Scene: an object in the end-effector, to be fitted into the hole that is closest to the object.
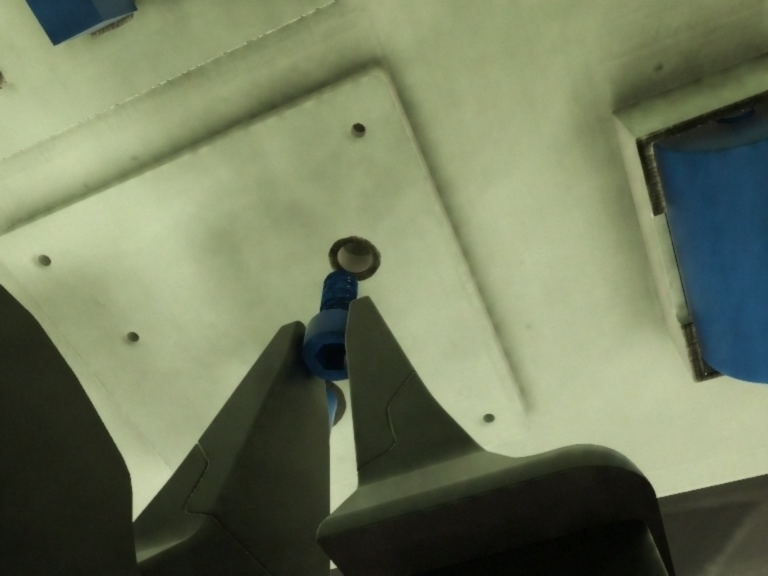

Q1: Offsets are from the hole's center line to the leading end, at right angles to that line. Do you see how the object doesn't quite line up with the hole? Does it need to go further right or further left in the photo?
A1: It needs to go further right.

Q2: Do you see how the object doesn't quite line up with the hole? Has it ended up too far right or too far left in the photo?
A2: It's ended up too far left.

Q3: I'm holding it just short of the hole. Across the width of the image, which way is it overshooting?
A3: To the left.

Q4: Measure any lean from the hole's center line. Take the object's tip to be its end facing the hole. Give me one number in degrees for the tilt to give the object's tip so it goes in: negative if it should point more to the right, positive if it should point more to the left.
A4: -4°

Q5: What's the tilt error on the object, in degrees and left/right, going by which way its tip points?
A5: 4° left

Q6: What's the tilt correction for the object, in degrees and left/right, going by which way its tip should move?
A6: 4° right
